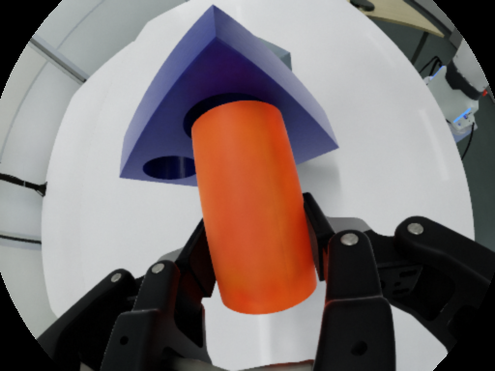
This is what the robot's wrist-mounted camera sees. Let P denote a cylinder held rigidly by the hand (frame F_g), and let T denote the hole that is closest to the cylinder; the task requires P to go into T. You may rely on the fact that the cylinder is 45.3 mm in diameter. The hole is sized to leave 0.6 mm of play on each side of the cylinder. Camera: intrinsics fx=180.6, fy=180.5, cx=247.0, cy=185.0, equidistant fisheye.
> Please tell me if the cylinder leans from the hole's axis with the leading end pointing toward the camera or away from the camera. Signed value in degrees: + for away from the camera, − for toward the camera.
-7

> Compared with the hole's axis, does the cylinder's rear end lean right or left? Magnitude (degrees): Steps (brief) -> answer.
Leading end at (237, 126)
50 mm back along its center line: (257, 228)
If it were straight, that would be at (254, 229)
The difference has a component of 3.7 px right
At about 2.31 px/mm, that's 3.7 / 2.31 = 1.6 mm
Its rear end leans asin(1.6 / 50) = 2° that way, so its leading end points left
Answer: 2° right

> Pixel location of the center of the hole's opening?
(228, 124)

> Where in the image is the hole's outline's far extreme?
(231, 145)

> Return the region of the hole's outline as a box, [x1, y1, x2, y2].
[183, 92, 271, 146]

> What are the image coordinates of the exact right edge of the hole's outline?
(271, 118)

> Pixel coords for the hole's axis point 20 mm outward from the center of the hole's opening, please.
(232, 158)

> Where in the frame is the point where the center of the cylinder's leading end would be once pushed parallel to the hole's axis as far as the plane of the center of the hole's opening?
(236, 120)

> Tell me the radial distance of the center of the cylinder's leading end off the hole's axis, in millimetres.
5.0
